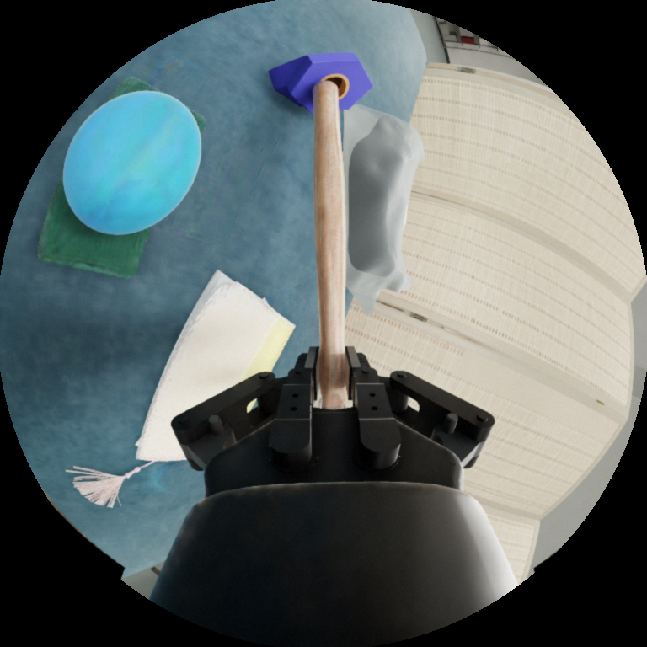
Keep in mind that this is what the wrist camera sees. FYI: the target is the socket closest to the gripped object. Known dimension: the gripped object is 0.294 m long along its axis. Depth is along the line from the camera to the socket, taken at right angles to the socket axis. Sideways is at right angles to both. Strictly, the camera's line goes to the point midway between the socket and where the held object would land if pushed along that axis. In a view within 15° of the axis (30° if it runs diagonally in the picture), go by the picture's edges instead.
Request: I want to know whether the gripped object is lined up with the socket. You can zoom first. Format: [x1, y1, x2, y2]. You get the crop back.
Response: [280, 70, 400, 190]
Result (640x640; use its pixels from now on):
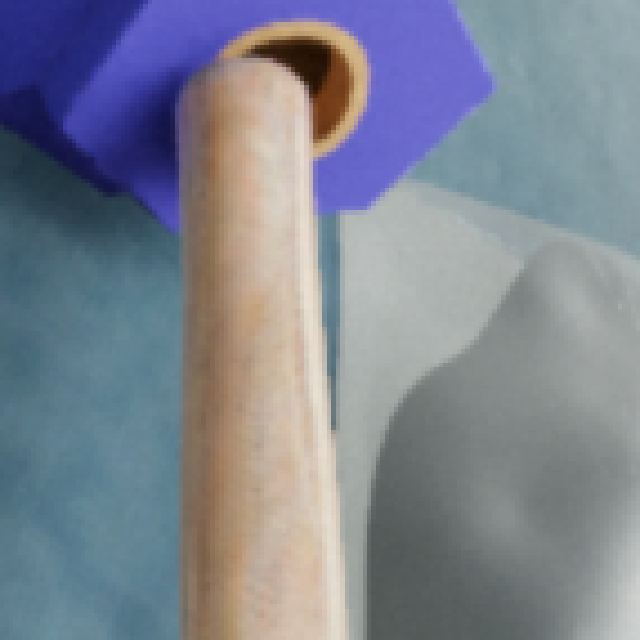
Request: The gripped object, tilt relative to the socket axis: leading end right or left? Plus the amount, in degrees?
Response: 14° right
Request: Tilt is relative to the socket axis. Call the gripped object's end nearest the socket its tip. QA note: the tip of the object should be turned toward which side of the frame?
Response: Left
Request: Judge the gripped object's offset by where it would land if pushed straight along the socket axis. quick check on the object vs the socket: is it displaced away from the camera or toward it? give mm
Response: toward the camera, 3.0 mm
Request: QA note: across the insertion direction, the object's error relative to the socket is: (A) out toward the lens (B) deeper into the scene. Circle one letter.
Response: A
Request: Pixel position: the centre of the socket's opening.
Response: [285, 97]
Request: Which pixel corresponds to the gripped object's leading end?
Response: [242, 109]
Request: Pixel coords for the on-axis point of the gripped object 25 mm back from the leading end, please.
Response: [246, 198]
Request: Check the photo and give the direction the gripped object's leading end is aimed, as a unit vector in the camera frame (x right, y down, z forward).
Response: [-0.02, -0.99, -0.14]
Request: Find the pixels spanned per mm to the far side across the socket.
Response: 4.0
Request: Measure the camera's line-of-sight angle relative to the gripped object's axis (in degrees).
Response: 39
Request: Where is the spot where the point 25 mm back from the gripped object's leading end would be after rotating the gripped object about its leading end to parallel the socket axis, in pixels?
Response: [287, 193]
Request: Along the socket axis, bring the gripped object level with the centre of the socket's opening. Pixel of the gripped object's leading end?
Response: [239, 102]
